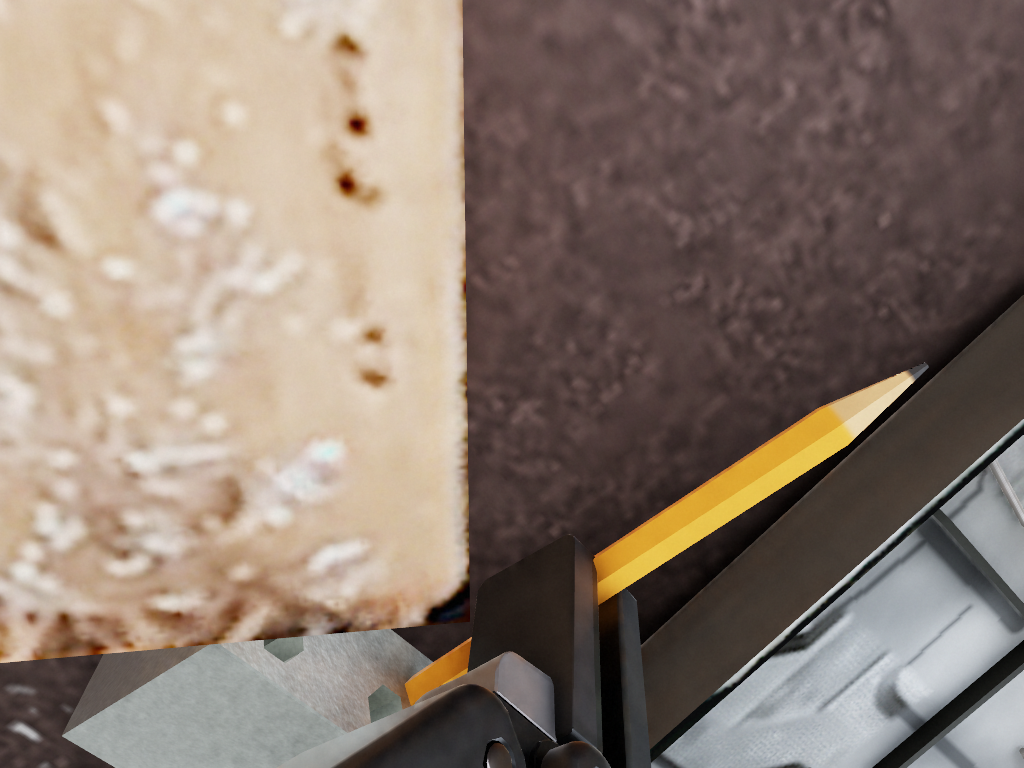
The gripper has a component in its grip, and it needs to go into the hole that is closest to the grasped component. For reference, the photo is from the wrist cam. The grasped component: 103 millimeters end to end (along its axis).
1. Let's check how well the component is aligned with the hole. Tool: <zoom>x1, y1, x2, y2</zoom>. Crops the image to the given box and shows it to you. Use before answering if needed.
<zoom>320, 608, 480, 768</zoom>
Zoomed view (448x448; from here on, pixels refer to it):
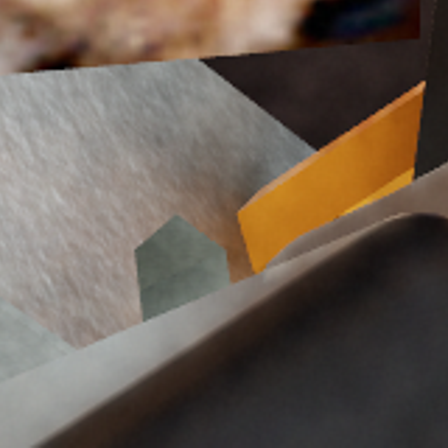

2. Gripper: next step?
Swing the component's rear end 6.9° toward the bottom of the picture and 11.7° nearer to the camera, pivoting on its leading end. Move the component 6.7 mm nearer to the camera. Then slide it straight in.
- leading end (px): [276, 245]
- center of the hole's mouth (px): [185, 286]
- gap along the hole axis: 2.2 mm
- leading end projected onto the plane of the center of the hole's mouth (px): [254, 256]
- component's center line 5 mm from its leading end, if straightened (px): [330, 220]
